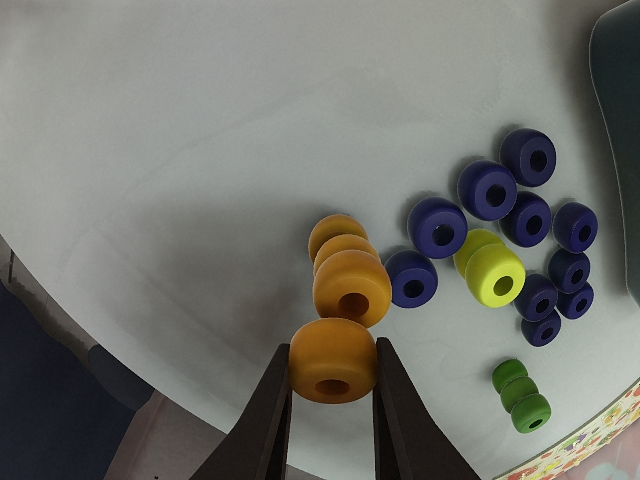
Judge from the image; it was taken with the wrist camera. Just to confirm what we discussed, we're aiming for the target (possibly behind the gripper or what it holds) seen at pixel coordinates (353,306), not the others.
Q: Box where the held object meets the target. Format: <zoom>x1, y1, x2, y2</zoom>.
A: <zoom>230, 240, 410, 420</zoom>
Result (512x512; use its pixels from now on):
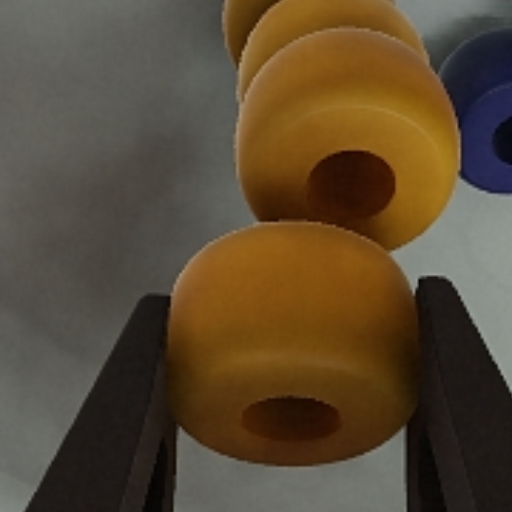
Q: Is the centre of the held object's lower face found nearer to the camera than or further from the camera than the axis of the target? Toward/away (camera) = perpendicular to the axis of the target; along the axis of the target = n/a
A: further
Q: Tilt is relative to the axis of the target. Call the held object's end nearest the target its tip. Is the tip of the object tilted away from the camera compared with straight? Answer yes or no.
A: no
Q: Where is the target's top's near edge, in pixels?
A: (349, 97)
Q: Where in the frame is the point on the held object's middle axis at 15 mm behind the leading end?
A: (291, 394)
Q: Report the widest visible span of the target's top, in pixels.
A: 208 px
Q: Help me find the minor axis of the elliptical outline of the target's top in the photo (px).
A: 165 px
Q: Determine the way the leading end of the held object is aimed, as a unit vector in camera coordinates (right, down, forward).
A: [0.04, -0.56, 0.83]
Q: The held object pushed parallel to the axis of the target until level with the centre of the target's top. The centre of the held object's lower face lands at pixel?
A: (293, 239)
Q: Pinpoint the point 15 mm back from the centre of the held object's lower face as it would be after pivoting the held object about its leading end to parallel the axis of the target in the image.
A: (292, 380)
